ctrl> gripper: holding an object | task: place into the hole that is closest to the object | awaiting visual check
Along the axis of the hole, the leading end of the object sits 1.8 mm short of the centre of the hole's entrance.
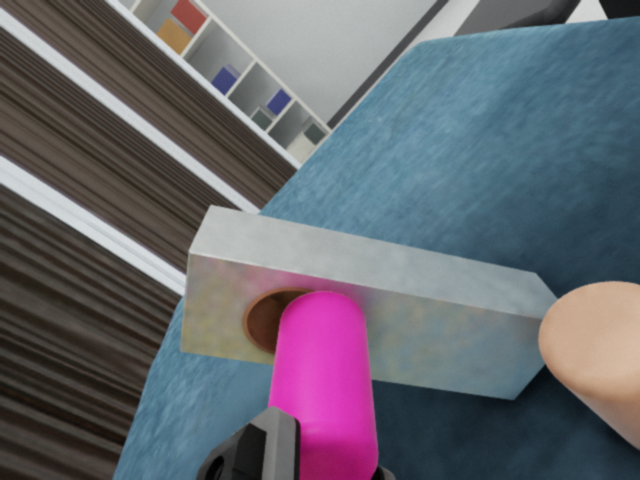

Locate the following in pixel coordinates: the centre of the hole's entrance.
(291, 324)

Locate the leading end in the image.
(322, 325)

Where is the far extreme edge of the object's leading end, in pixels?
(321, 356)

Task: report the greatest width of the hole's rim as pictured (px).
89

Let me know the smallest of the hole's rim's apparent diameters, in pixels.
63

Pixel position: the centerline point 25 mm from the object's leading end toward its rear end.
(324, 379)

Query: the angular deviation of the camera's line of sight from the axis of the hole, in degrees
45

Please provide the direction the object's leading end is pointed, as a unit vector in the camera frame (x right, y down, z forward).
[-0.01, -0.47, 0.88]

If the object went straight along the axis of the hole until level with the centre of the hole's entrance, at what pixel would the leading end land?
(322, 321)

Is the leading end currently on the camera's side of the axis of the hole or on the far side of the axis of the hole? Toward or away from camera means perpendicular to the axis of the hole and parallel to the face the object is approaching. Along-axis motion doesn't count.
Camera's side

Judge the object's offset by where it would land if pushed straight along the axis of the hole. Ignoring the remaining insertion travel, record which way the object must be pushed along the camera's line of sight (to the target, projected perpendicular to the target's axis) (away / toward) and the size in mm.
Away, 1.2 mm

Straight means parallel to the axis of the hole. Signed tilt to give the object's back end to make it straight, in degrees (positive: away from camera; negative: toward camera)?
+4°

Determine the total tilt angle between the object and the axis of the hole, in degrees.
4
